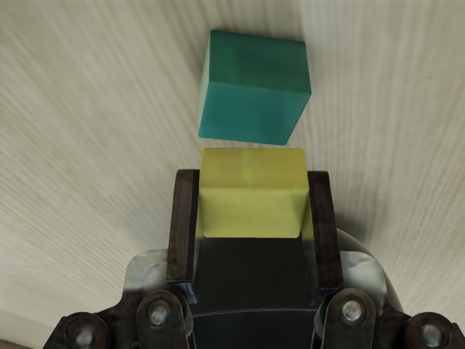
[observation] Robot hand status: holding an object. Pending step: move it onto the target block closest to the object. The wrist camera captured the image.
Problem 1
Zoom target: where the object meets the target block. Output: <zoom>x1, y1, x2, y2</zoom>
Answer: <zoom>130, 0, 370, 240</zoom>
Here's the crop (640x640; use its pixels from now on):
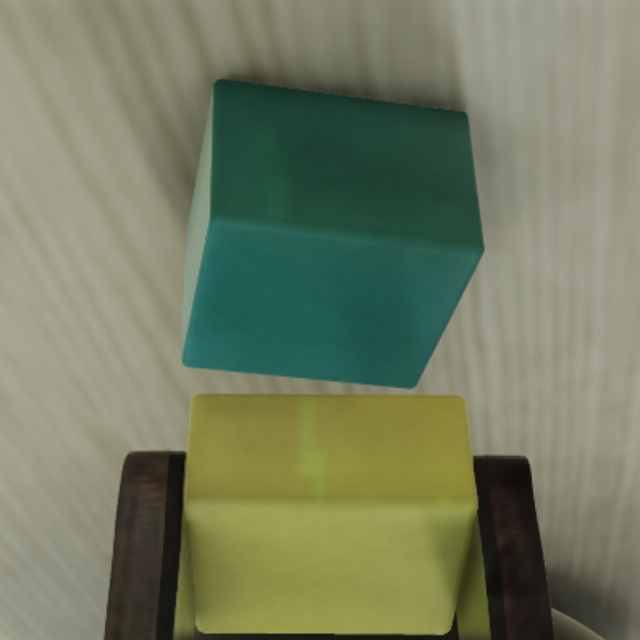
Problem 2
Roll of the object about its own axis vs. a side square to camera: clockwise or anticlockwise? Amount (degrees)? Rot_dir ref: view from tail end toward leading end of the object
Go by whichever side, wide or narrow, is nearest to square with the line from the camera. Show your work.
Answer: Across its leading end, its midline runs from (196, 463) to (452, 464)
Square to the camera, that would run from (197, 466) to (453, 460)
So it's rolled about 3° clockwise
So: 3° clockwise
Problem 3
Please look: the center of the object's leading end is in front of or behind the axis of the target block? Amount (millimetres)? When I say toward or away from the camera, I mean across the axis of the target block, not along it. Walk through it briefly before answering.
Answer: Leading end at (324, 463), target block at (323, 315)
Gap along the axis ≈ 20.3 mm
Pushed straight on, it lands at (320, 333)
Its miss has a component of 18.0 px away from the viewer
Scale that way ≈ 4.5 px/mm
Offset = 18.0 / 4.5 = 4.0 mm
So: 4.0 mm behind
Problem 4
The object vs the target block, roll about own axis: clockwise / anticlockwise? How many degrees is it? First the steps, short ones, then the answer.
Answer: Across its leading end, its midline runs from (196, 463) to (452, 464)
Matched to the target block, that would run from (197, 448) to (448, 478)
So it's rolled about 10° anticlockwise
So: 10° anticlockwise
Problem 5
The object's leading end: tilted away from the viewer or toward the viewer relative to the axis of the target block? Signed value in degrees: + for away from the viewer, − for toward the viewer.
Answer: 8
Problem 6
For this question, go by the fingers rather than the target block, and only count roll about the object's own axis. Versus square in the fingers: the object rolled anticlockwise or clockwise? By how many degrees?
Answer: 1° clockwise
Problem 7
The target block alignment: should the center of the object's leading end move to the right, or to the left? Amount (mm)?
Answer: 0.5 mm right
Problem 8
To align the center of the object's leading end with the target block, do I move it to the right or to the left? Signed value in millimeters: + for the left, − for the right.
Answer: -0.5
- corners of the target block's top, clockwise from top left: (209, 218), (489, 251), (416, 393), (179, 370)
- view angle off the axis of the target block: 53°
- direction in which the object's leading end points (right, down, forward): [0.01, -0.79, 0.62]
